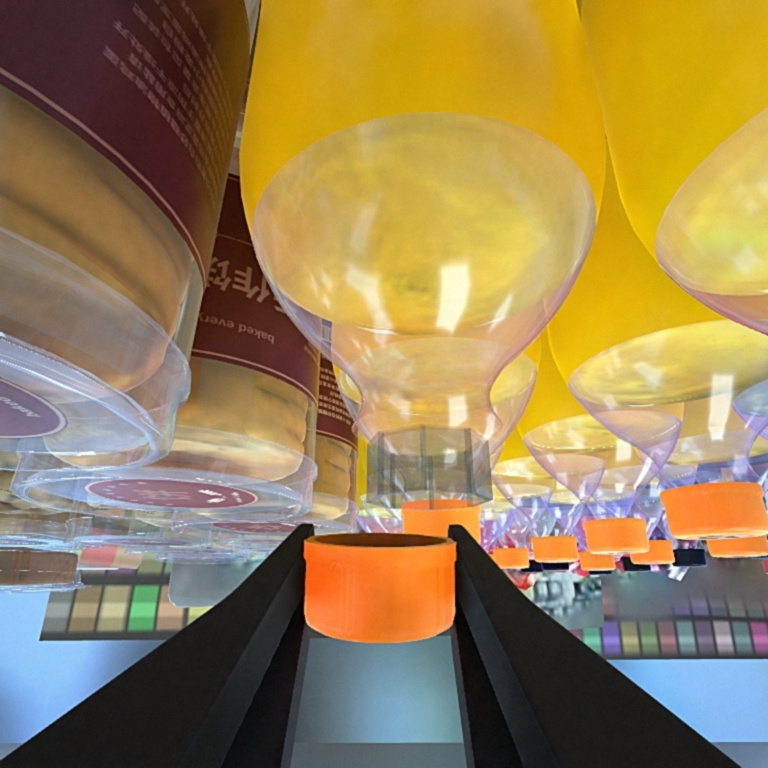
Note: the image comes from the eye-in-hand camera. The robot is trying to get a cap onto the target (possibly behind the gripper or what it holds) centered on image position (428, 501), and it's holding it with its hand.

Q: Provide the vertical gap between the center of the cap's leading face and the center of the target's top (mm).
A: 7.3 mm
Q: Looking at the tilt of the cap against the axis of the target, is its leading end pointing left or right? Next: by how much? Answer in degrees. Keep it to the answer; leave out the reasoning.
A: right, 1°
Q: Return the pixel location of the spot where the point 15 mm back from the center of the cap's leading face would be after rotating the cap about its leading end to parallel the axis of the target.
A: (380, 618)
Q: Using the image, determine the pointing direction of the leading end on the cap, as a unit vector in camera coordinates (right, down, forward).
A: [0.01, -0.98, 0.21]
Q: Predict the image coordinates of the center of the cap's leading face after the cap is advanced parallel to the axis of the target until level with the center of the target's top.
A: (380, 503)
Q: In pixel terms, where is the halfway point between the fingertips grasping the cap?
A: (381, 544)
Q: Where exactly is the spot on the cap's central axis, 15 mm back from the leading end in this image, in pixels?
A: (379, 616)
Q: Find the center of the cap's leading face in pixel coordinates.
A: (380, 539)
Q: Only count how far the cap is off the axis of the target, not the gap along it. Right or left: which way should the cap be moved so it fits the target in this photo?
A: right
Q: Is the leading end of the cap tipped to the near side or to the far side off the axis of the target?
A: near side
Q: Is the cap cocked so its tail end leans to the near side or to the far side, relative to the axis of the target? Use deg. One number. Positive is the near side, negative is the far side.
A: -11
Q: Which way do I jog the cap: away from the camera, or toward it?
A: toward
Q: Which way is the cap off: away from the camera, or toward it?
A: away
